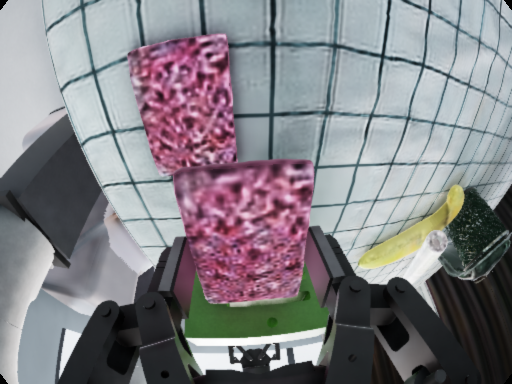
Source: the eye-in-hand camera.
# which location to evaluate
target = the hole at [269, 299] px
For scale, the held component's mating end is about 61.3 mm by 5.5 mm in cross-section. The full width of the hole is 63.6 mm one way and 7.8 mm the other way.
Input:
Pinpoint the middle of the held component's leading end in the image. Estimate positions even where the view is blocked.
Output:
(253, 299)

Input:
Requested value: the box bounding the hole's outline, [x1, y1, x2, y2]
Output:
[226, 291, 310, 306]

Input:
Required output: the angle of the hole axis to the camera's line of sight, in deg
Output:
19°

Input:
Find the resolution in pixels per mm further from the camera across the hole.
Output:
1.2

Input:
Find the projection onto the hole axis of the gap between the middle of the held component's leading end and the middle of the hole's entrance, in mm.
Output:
17 mm

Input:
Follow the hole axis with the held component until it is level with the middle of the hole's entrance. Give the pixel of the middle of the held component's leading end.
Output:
(252, 306)

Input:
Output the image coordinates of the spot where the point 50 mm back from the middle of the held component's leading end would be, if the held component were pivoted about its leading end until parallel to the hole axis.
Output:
(256, 265)

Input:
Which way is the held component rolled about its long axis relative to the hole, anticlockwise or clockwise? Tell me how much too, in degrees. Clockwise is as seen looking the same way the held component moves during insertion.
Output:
Clockwise, 1°

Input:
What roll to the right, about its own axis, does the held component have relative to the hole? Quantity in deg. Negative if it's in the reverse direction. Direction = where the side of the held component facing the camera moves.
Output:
-1

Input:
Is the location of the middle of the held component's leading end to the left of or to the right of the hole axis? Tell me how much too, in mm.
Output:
Left, 11 mm

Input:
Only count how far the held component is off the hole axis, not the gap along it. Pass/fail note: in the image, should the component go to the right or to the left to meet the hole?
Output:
To the right

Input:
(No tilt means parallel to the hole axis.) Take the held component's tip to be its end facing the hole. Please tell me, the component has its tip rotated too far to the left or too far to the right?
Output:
Too far to the right.

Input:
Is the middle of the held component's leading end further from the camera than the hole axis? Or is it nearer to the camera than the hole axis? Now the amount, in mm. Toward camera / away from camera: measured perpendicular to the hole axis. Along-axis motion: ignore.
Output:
Nearer, 8 mm

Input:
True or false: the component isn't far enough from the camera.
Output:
True

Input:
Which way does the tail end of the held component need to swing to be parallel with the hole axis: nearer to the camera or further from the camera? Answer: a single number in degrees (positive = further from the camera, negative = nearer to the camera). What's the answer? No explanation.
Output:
-14

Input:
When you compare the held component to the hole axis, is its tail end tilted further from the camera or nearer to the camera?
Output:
Further
